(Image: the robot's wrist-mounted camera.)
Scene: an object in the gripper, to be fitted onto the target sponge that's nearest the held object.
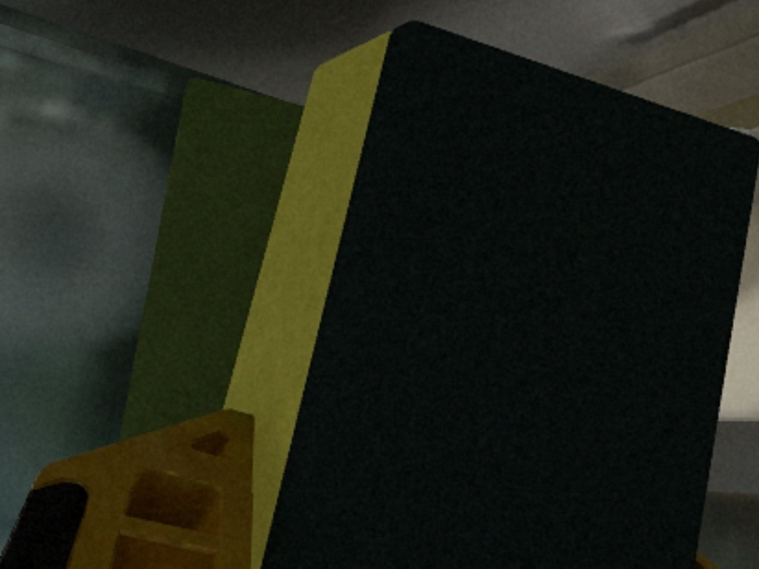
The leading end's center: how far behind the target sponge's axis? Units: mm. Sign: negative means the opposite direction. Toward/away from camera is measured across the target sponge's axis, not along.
5.3
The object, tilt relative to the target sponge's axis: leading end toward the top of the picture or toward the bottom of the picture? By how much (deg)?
1 deg down
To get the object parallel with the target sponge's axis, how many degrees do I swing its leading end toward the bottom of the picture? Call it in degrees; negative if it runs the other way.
-1
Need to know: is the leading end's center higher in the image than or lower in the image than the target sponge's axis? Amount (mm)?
9.6 mm lower
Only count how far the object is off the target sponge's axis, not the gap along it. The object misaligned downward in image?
Yes
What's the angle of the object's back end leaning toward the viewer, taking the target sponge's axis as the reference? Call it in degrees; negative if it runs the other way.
10
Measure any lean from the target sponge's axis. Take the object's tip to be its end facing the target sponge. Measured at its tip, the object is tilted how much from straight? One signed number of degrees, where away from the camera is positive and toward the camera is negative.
+10°
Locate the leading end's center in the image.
(455, 355)
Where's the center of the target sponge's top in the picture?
(320, 324)
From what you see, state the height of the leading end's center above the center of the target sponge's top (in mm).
42.9
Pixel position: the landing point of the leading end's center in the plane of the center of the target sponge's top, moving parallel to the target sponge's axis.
(345, 364)
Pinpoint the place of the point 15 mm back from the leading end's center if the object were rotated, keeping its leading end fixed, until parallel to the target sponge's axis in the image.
(505, 350)
